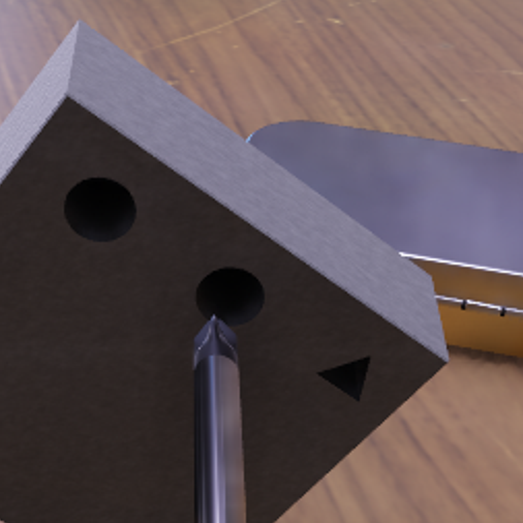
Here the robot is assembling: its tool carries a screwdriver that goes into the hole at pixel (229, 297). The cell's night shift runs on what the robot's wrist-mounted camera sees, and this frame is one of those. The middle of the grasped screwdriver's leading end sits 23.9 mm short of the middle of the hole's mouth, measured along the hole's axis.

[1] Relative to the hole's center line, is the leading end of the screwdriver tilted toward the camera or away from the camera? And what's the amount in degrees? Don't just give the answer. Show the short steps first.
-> Leading end at (214, 320)
30 mm back along its center line: (217, 443)
If it were straight, that would be at (215, 454)
The difference has a component of 11.4 px toward the camera
At about 6.29 px/mm, that's 11.4 / 6.29 = 1.8 mm
Its rear end leans asin(1.8 / 30) = 3° that way, so its leading end points away from the camera
Final answer: Away, 3°
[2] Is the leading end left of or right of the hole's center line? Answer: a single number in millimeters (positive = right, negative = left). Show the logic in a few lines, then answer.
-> Leading end at (214, 320), hole at (229, 297)
Gap along the axis ≈ 23.9 mm
Pushed straight in, it lands at (214, 233)
Its miss has a component of 14.7 px left
Scale that way ≈ 6.43 px/mm
Offset = 14.7 / 6.43 = 2.3 mm
Final answer: -2.3
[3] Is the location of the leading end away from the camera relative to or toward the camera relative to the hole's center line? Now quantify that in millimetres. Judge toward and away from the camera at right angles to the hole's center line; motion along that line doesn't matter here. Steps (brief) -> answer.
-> Leading end at (214, 320), hole at (229, 297)
Gap along the axis ≈ 23.9 mm
Pushed straight in, it lands at (214, 233)
Its miss has a component of 64.1 px toward the camera
Scale that way ≈ 5.57 px/mm
Offset = 64.1 / 5.57 = 11.5 mm
Final answer: Toward, 11.5 mm
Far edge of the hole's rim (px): (230, 326)
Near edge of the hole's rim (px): (229, 267)
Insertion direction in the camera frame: [0.00, -0.66, 0.75]
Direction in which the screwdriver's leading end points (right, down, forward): [-0.01, -0.61, 0.79]
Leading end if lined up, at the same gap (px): (231, 386)
